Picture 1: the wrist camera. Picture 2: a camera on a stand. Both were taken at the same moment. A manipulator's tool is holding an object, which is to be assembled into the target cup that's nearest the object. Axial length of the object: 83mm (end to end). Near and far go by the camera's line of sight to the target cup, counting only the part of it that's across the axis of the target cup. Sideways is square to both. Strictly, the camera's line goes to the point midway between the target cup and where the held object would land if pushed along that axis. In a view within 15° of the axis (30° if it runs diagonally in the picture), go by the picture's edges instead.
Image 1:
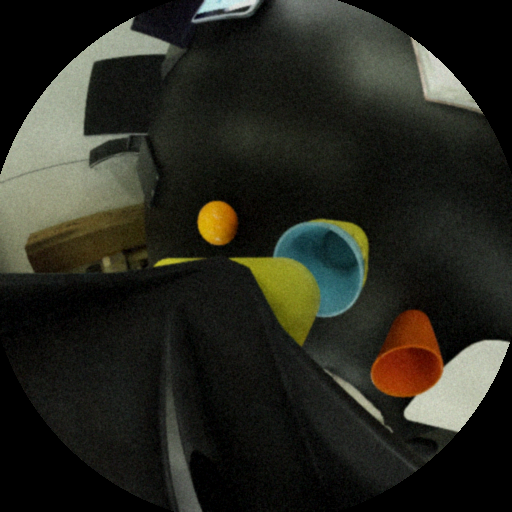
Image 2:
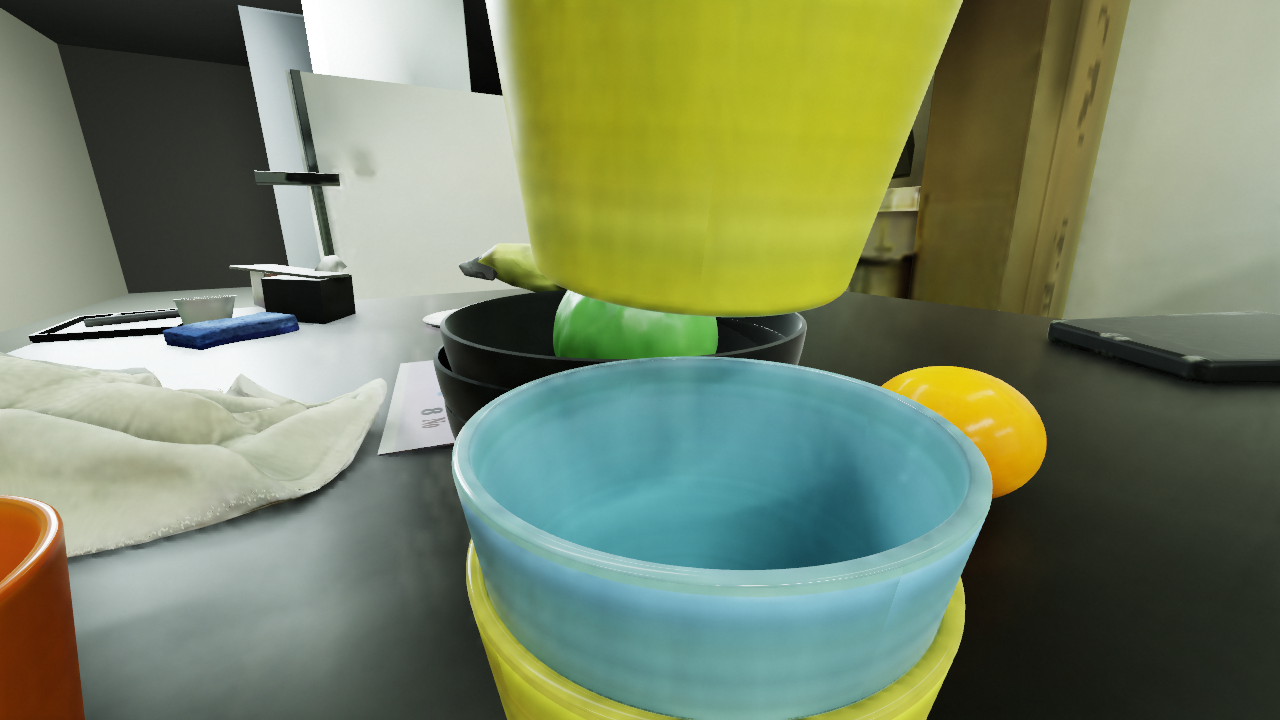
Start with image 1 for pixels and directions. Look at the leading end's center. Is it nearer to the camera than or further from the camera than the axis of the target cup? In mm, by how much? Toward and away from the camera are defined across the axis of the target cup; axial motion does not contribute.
Further, 15.5 mm
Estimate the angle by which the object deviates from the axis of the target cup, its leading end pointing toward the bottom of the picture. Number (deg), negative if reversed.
2
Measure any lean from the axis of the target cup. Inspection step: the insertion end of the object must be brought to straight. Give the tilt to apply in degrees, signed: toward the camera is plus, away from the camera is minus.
9°
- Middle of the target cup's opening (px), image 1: [313, 273]
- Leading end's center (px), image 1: [285, 294]
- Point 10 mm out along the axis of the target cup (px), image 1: [307, 278]
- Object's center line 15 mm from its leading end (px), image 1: [274, 301]
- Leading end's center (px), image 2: [687, 269]
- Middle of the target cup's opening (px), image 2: [703, 418]
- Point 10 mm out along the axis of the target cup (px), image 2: [705, 359]
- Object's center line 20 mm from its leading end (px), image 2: [698, 151]
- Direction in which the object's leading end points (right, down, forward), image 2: [-0.05, 0.91, 0.41]
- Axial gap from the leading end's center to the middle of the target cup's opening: 22.8 mm
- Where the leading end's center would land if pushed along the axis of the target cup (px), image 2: [685, 388]
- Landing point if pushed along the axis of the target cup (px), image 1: [300, 282]
